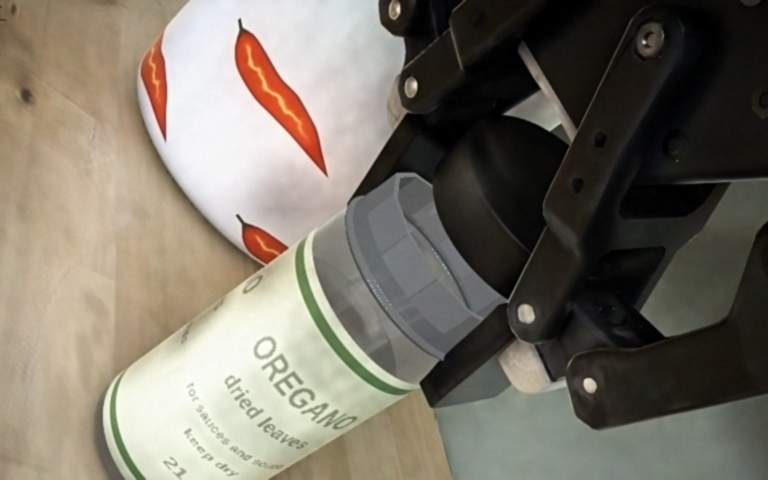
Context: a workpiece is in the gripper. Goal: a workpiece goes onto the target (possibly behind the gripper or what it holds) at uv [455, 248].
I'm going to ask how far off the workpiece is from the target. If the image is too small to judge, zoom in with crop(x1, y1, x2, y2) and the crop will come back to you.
crop(340, 70, 640, 370)
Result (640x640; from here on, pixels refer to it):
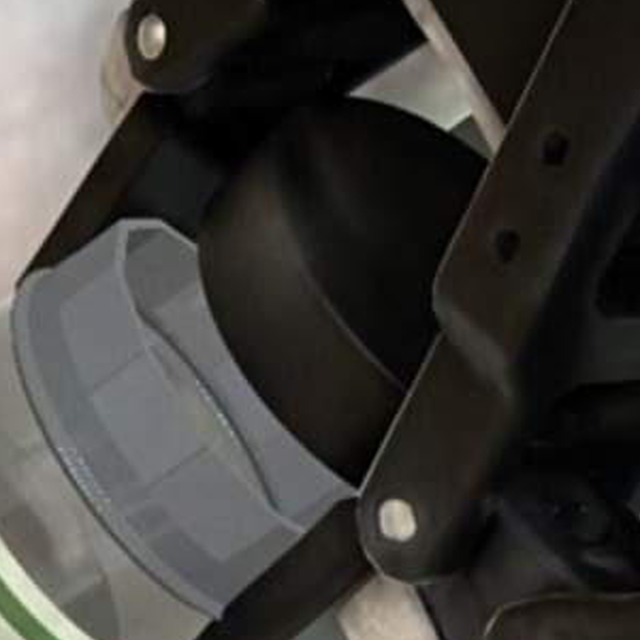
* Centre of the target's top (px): [246, 380]
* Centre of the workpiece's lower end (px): [379, 340]
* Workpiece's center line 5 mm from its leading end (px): [407, 314]
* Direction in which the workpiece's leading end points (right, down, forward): [-0.53, 0.58, 0.62]
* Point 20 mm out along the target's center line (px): [393, 277]
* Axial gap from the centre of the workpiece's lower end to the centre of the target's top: 12.3 mm
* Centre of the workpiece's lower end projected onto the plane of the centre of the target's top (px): [293, 399]
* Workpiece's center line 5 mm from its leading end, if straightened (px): [415, 315]

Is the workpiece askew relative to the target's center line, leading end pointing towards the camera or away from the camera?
Away

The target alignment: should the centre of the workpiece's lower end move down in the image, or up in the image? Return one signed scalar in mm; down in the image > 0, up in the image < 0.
-4.8

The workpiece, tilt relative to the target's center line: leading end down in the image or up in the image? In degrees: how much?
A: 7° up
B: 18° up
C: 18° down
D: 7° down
D

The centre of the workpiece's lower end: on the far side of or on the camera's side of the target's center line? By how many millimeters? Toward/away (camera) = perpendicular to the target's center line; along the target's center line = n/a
Far side, 10.2 mm

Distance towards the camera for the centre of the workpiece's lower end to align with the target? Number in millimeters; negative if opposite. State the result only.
10.2
